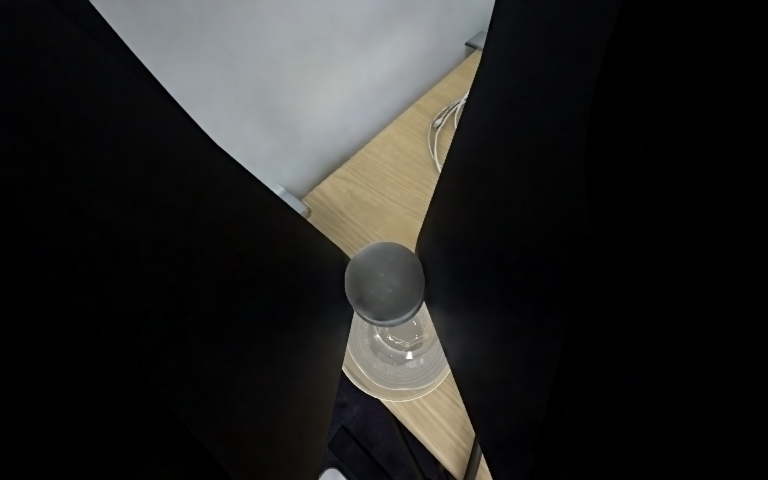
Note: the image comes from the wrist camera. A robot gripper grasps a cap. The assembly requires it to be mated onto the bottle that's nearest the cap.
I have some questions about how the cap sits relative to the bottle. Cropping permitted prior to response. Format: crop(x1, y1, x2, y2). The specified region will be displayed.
crop(310, 210, 470, 370)
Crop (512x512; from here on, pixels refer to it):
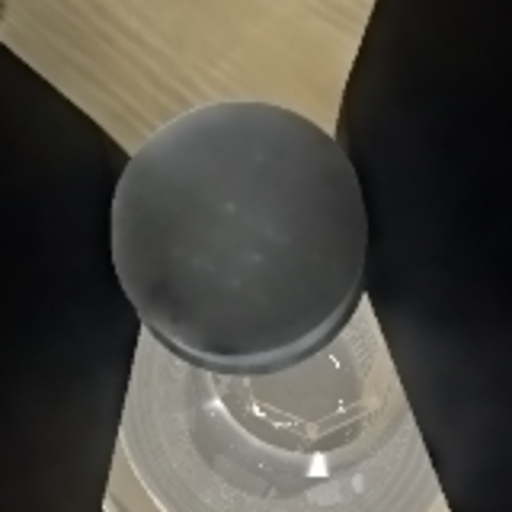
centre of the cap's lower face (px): (245, 243)
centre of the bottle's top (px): (310, 336)
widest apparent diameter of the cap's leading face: 250 px
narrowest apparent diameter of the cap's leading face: 245 px
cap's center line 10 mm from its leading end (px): (237, 221)
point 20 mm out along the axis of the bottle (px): (324, 313)
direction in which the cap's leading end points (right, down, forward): [0.09, 0.41, 0.91]
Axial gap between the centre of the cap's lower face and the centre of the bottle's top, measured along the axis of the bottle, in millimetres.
Hard to tell from nearly end-on: roughly 4 to 15 mm. A side view would help.
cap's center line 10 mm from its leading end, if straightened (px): (244, 221)
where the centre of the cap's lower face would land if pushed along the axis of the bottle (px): (245, 255)
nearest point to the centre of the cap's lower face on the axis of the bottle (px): (314, 330)
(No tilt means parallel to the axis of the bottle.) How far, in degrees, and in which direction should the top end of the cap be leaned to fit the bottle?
4.0° to the right
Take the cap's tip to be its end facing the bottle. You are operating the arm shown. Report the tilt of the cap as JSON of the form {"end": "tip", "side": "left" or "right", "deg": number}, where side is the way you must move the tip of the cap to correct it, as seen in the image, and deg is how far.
{"end": "tip", "side": "left", "deg": 4.0}
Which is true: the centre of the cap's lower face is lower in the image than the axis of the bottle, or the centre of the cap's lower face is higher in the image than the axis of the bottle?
higher
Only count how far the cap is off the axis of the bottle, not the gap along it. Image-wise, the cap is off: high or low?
High
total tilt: 4.0°
